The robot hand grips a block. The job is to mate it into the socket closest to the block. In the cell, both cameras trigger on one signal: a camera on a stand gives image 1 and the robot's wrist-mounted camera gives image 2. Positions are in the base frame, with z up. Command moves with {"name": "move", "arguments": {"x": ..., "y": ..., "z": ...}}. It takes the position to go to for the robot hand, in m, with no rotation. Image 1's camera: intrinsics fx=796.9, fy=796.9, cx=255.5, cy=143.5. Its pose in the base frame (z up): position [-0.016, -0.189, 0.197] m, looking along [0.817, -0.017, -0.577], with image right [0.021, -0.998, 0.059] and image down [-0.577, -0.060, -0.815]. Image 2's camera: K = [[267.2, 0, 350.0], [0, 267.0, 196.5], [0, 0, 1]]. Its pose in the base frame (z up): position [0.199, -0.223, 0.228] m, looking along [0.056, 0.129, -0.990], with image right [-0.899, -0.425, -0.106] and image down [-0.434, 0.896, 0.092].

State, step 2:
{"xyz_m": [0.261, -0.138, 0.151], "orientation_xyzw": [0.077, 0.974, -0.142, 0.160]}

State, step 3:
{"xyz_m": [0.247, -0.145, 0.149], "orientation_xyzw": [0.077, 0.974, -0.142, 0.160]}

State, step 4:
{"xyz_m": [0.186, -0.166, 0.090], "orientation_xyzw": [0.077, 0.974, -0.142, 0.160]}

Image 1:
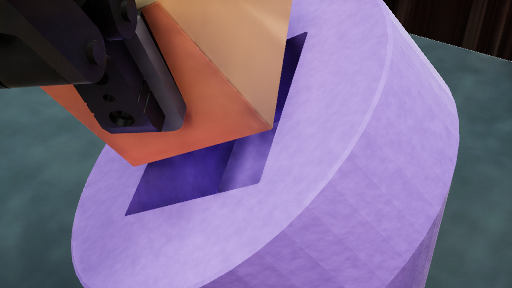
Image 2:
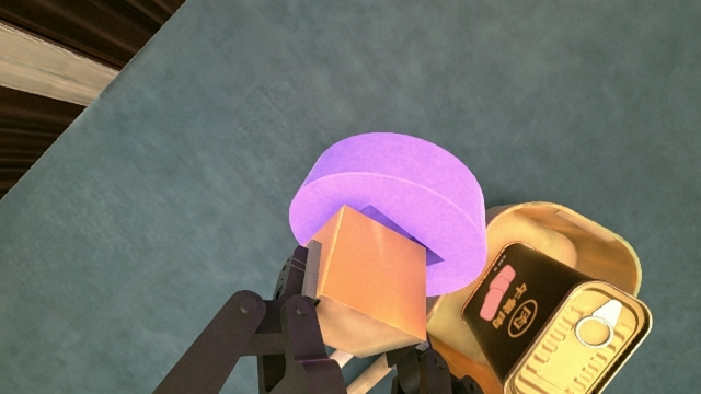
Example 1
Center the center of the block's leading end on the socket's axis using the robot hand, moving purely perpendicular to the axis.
{"name": "move", "arguments": {"x": 0.175, "y": -0.163, "z": 0.086}}
